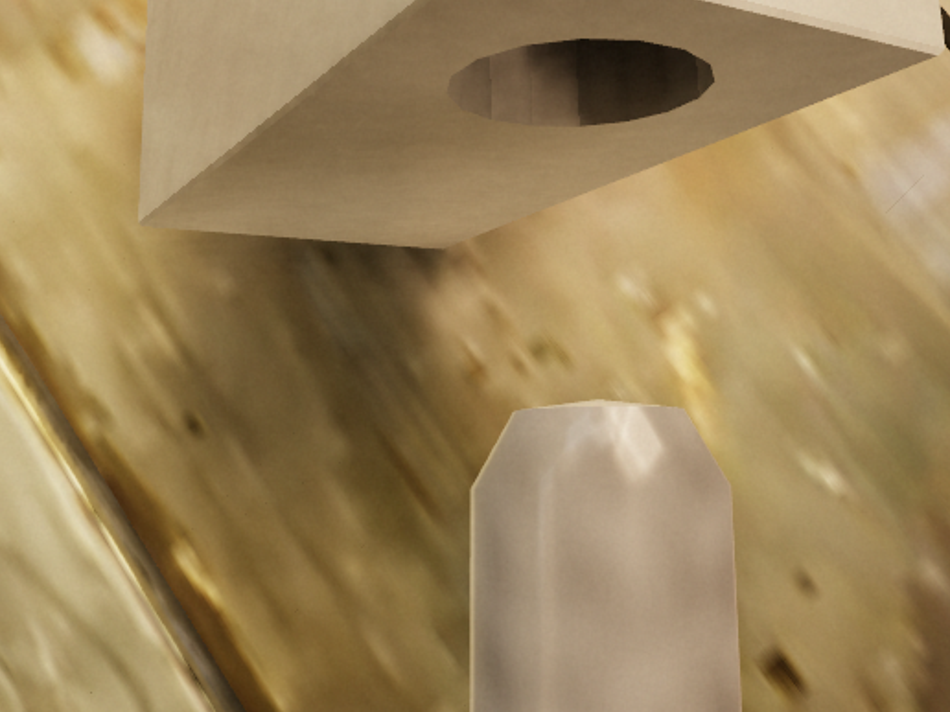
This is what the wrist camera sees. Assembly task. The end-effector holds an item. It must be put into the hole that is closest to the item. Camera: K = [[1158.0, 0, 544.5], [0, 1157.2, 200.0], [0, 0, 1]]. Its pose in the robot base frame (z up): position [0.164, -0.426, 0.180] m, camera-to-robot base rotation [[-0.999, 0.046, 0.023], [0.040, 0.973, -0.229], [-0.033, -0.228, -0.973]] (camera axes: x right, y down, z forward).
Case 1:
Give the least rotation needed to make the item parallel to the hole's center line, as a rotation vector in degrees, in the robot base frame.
[0, 0, 1]

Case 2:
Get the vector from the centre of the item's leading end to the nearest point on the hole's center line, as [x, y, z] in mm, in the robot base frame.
[0.3, 0.0, 6.4]

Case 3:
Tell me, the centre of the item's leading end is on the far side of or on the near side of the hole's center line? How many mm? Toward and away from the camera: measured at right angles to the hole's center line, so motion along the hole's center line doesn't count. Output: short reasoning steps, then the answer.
Leading end at [598, 399], hole at [580, 87]
Gap along the axis ≈ 28.6 mm
Pushed straight in, it lands at [583, 108]
Its miss has a component of 20.9 px to the far side
Scale that way ≈ 3.25 px/mm
Offset = 20.9 / 3.25 = 6.4 mm
Final answer: Far side, 6.4 mm

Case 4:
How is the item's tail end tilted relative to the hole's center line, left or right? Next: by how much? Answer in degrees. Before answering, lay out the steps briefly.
Leading end at [598, 399]
20 mm back along its center line: [604, 625]
If it were straight, that would be at [609, 625]
The difference has a component of 5.7 px left
At about 11.15 px/mm, that's 5.7 / 11.15 = 0.5 mm
Its tail end leans asin(0.5 / 20) = 1° that way, so its leading end points right
Final answer: Left, 1 degree

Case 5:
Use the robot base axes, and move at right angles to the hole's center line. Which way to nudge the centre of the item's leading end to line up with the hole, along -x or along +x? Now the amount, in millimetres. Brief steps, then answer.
Move right ≈ -0.2 mm, along [-1.00, 0.00, 0.01]
Move to the far side ≈ -6.4 mm, along [-0.01, 0.00, -1.00]
x: -0.2 × -1.0 + -6.4 × -0.01 = 0.3 mm
Final answer: +x, 0.3 mm

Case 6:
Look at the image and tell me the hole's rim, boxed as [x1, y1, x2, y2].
[447, 39, 713, 126]

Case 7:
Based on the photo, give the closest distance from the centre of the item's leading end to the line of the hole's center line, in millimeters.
6.4 mm
